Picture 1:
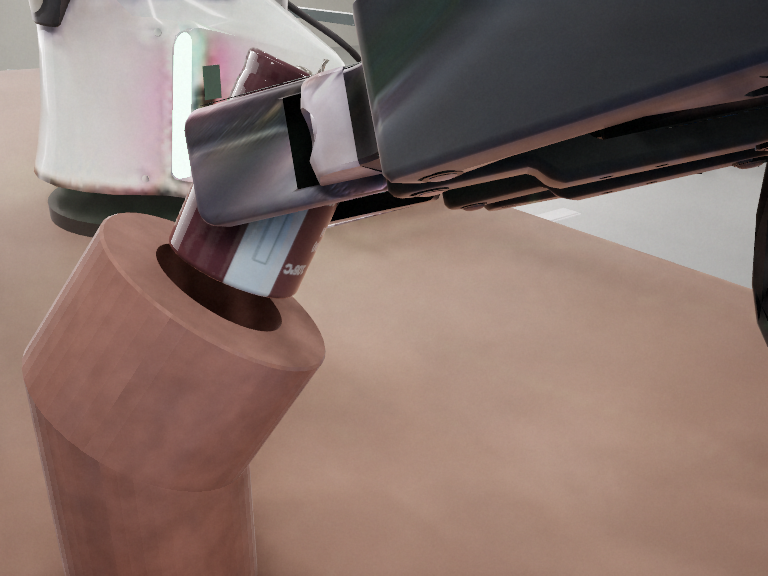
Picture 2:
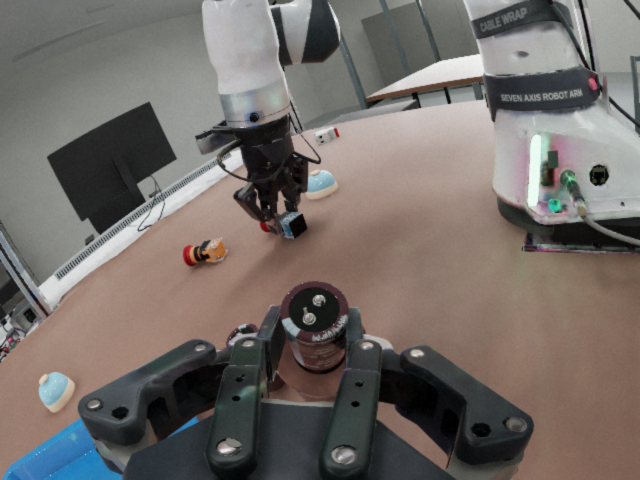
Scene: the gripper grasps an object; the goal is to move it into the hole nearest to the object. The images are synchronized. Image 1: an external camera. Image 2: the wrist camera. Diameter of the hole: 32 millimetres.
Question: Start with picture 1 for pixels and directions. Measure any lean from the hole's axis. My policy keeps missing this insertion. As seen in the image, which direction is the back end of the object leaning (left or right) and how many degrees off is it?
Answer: Left, 9 degrees
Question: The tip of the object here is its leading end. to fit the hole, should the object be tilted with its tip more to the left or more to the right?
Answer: left
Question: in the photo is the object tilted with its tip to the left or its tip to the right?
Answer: right
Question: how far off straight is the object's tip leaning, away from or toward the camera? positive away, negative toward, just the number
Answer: -3°
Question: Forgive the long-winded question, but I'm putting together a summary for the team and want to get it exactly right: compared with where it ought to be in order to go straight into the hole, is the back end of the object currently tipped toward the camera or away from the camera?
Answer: Away
